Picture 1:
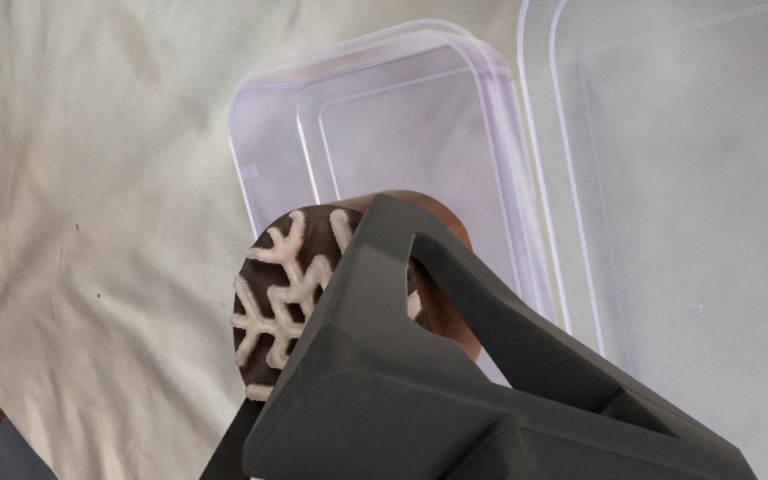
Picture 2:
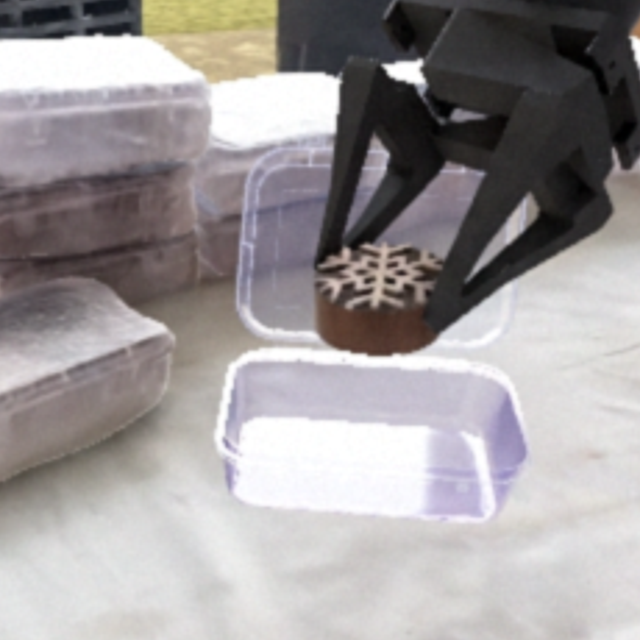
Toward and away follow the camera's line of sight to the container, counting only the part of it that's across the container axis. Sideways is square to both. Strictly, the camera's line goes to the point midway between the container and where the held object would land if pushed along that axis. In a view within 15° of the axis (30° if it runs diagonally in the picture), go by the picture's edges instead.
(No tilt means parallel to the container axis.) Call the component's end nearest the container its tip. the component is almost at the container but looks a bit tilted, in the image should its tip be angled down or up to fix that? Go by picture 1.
its tip should be angled up.
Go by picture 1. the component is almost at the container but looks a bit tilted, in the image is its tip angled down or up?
its tip is angled down.
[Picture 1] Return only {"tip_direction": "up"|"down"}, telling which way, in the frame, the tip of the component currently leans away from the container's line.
{"tip_direction": "down"}
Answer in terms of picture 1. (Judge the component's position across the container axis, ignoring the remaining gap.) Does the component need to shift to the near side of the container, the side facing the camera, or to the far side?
far
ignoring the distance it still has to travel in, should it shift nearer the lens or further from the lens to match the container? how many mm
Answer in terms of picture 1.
further from the lens, 20 mm
